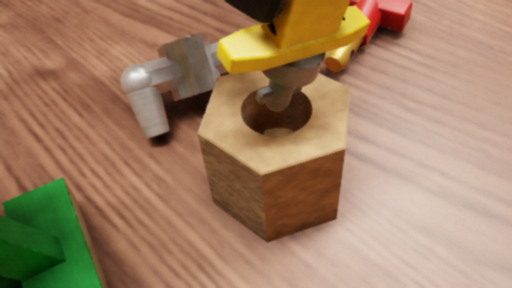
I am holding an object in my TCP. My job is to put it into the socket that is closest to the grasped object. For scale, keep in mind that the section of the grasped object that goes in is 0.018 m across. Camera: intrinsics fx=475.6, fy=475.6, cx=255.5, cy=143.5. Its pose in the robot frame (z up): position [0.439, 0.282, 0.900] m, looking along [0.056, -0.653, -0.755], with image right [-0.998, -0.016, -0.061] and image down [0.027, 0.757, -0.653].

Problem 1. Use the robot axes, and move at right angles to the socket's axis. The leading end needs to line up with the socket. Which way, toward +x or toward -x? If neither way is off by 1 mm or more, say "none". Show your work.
Move to the right ≈ 0.3 mm, along [-1.00, -0.02, 0.00]
Move away from the viewer ≈ 1.5 mm, along [0.02, -1.00, 0.00]
x: 0.3 × -1.0 + 1.5 × 0.02 = -0.3 mm
Final answer: none

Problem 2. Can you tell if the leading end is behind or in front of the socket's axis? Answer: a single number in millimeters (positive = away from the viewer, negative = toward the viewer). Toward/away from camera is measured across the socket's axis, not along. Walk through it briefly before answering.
Leading end at (275, 105), socket at (276, 109)
Gap along the axis ≈ 3.2 mm
Pushed straight in, it lands at (275, 112)
Its miss has a component of 3.2 px toward the viewer
Scale that way ≈ 2.18 px/mm
Offset = 3.2 / 2.18 = 1.5 mm
Final answer: -1.5

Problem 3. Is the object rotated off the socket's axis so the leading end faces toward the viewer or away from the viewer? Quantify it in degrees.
away, 5°

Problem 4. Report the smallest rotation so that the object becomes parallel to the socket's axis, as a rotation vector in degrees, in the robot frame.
[4, 14, 0]

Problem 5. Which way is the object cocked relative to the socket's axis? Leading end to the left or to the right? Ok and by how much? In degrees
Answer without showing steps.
left, 14°

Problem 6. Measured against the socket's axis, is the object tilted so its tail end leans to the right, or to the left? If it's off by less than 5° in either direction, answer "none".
right

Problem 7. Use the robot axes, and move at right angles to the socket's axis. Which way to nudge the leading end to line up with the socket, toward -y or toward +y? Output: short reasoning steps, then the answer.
Move to the right ≈ 0.3 mm, along [-1.00, -0.02, 0.00]
Move away from the viewer ≈ 1.5 mm, along [0.02, -1.00, 0.00]
y: 0.3 × -0.02 + 1.5 × -1.0 = -1.5 mm
Final answer: -y

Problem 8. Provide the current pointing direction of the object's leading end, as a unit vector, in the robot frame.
[0.24, -0.07, -0.97]
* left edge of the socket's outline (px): (240, 110)
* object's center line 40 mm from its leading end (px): (308, 3)
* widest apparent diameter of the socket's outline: 72 px
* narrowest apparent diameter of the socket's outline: 51 px
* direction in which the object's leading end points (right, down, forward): [-0.18, 0.58, 0.79]
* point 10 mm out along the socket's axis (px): (275, 86)
